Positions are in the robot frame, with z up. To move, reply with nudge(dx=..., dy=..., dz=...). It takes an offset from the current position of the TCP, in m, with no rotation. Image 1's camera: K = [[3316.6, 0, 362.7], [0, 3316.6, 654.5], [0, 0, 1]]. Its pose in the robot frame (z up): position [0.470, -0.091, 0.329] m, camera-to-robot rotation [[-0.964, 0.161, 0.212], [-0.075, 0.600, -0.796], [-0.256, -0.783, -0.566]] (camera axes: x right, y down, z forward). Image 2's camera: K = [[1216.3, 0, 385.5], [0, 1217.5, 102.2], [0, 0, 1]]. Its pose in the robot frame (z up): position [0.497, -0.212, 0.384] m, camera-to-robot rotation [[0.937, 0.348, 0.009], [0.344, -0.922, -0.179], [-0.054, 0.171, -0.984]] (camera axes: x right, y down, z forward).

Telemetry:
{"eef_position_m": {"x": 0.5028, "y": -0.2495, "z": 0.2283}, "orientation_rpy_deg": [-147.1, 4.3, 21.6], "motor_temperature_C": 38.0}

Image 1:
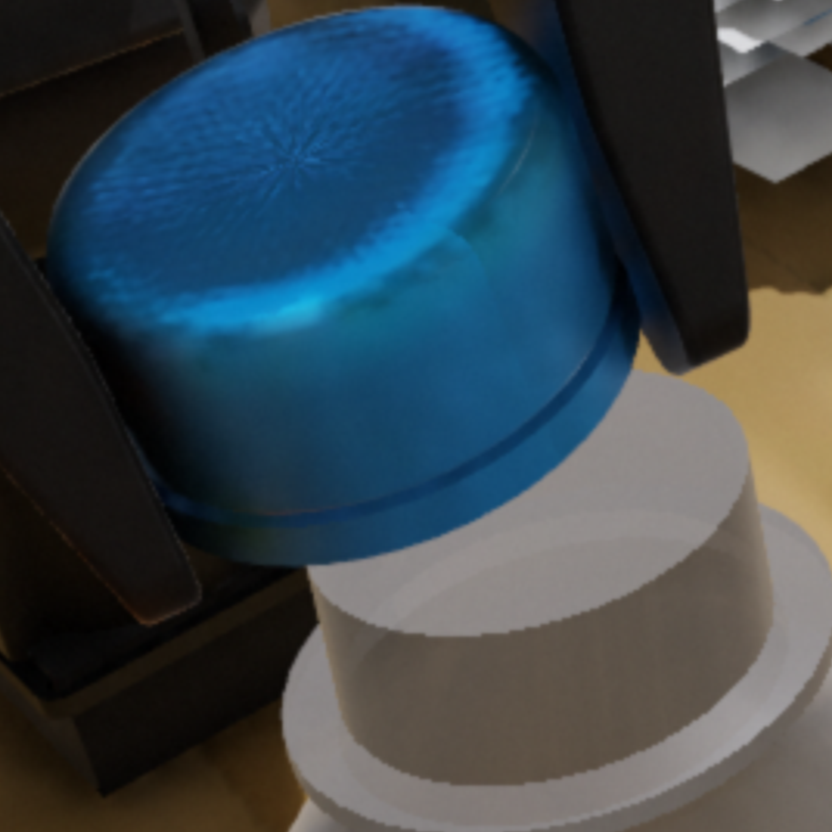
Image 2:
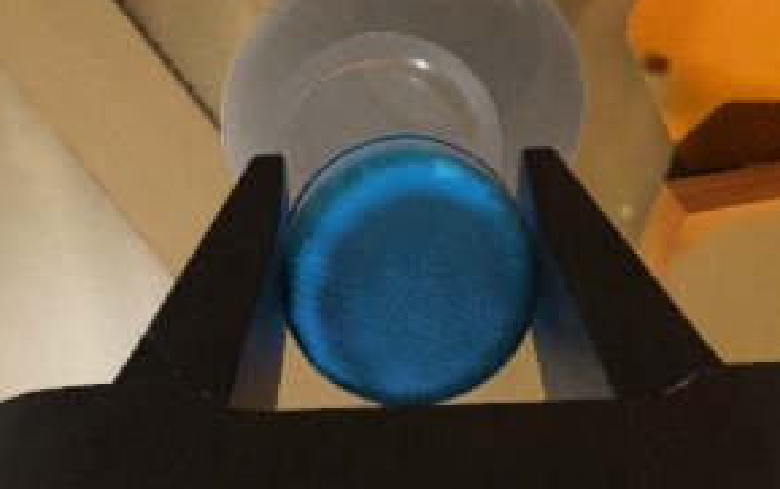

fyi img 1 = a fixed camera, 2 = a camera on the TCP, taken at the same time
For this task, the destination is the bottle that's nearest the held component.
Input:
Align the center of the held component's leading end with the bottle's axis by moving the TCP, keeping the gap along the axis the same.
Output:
nudge(dx=-0.0081, dy=0.0089, dz=0.0000)
